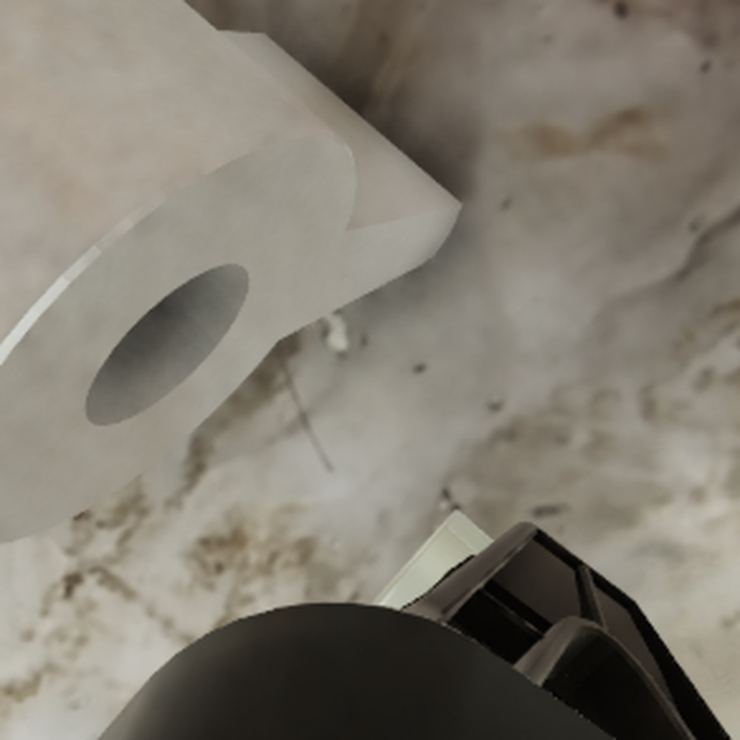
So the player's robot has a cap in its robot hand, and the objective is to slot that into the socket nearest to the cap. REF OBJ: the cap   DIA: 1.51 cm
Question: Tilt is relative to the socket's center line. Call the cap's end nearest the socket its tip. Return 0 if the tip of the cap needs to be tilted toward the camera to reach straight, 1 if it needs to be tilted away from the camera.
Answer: 1

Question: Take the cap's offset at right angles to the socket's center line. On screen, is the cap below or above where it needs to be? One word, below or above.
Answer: below
